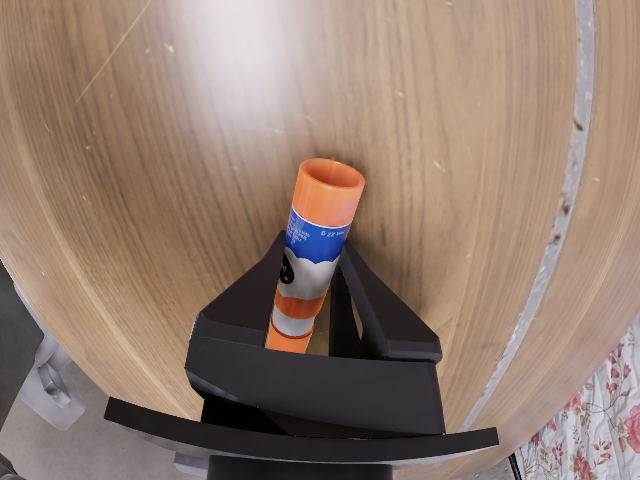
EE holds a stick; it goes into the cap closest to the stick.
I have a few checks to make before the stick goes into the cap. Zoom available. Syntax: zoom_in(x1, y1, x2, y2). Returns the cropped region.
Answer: zoom_in(160, 190, 410, 440)
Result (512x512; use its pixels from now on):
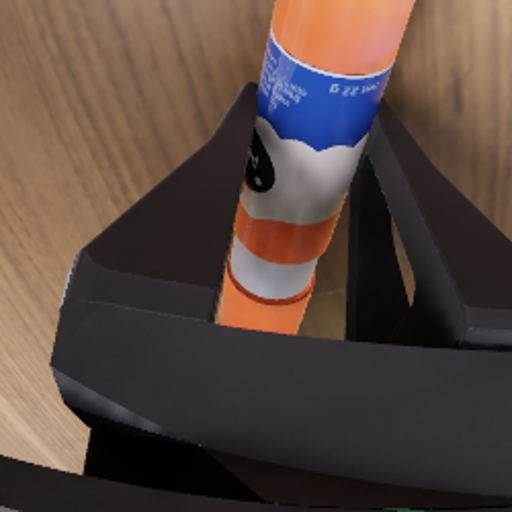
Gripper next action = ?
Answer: Tilt the stick's tail end 5 degrees farther from the camera, pivoting on its leading end. Shift the stick 0.0043 m farther from the camera. Then guide it straight in.
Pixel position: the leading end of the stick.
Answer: (271,264)
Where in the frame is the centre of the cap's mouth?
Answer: (271,270)
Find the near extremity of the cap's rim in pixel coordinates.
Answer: (263,301)
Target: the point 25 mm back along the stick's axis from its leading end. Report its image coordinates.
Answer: (287,209)
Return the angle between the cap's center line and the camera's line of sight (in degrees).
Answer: 42
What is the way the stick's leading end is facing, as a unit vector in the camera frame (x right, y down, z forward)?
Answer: [-0.22, 0.77, 0.60]
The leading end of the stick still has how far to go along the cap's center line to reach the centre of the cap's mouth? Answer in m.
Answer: 0.0072 m
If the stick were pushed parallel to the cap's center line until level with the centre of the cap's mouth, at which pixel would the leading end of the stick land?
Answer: (267,280)
